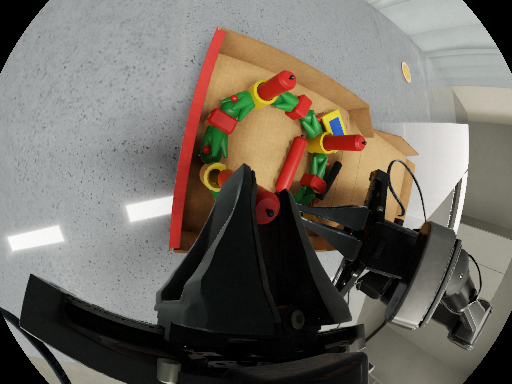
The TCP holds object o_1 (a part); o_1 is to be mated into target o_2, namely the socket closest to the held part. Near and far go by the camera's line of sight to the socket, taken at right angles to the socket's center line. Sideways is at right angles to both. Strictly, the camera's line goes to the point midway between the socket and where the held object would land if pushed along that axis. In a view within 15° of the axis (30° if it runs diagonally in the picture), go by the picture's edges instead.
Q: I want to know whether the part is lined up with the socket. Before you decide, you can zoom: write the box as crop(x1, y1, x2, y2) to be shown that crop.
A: crop(170, 120, 270, 220)
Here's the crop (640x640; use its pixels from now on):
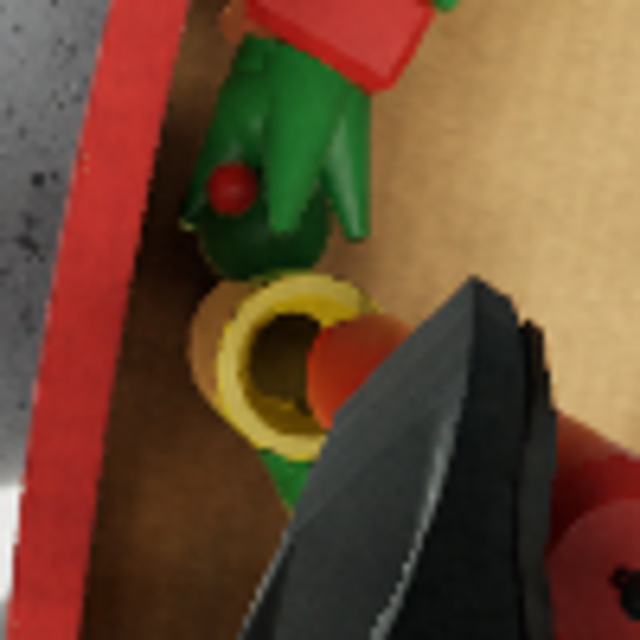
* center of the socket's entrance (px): (309, 366)
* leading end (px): (351, 363)
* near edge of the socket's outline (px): (244, 336)
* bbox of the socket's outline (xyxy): [238, 294, 378, 437]
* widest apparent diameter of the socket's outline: 145 px
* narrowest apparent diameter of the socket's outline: 139 px
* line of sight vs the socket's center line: 14.5°
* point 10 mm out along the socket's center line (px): (327, 376)
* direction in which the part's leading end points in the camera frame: [-0.38, -0.26, 0.89]
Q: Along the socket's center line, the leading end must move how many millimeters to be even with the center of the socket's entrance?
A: Can't tell exactly when looking along the axis: roughly 0 to 10 mm. A side view would settle it.
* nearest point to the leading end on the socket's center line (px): (313, 368)
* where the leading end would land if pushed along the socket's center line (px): (346, 361)
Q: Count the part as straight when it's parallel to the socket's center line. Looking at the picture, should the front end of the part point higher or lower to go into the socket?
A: lower
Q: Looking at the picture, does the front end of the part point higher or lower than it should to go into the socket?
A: higher
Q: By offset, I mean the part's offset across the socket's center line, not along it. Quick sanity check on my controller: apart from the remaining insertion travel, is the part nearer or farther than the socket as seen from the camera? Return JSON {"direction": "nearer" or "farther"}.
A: {"direction": "farther"}
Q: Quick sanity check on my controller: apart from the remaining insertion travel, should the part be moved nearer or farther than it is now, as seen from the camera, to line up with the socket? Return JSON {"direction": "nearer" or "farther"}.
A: {"direction": "nearer"}
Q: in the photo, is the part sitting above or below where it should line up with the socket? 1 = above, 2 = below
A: 1
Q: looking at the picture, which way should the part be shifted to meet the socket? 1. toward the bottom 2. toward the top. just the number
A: 1
